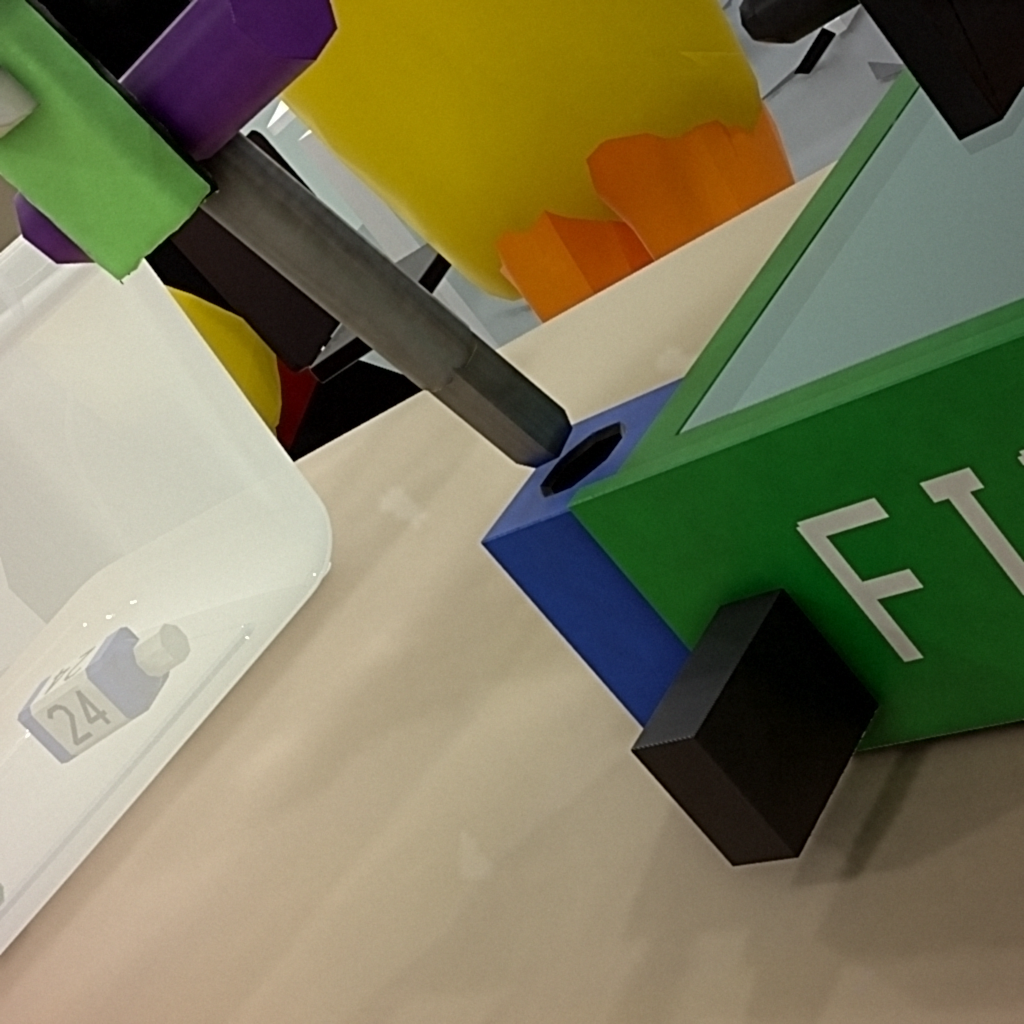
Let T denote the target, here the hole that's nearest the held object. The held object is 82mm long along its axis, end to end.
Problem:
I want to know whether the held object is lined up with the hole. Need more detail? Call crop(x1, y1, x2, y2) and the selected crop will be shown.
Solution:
crop(340, 270, 630, 560)
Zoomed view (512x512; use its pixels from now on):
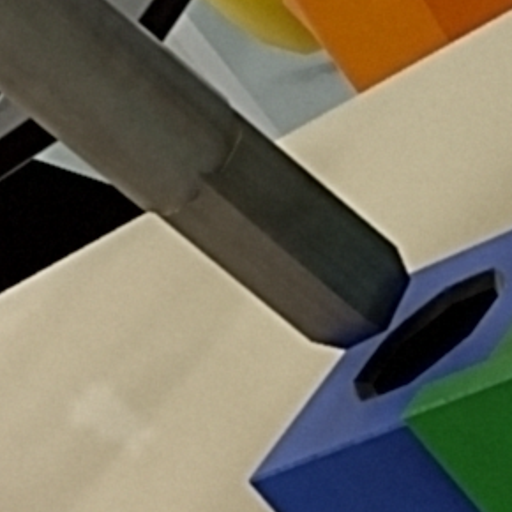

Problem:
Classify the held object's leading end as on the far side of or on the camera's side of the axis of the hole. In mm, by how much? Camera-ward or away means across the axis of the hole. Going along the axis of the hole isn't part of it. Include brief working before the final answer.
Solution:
Lower end at (379, 315), hole at (428, 334)
Gap along the axis ≈ 2.5 mm
Pushed straight in, it lands at (397, 337)
Its miss has a component of 17.2 px away from the camera
Scale that way ≈ 3.32 px/mm
Offset = 17.2 / 3.32 = 5.2 mm
Answer: far side, 5.2 mm

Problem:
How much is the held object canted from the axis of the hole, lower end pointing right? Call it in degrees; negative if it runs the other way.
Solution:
9

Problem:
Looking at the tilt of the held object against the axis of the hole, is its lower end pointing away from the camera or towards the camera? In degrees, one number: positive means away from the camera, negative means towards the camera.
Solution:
4

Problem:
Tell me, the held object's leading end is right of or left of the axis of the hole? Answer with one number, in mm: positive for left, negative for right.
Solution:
2.1

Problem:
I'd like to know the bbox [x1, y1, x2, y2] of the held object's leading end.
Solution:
[340, 272, 419, 358]

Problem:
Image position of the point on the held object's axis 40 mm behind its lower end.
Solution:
(20, 15)

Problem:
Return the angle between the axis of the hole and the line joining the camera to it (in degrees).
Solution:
74 deg

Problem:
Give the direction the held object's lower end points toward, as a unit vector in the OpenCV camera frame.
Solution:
[0.73, 0.59, 0.34]

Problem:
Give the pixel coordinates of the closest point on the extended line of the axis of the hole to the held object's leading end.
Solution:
(410, 312)
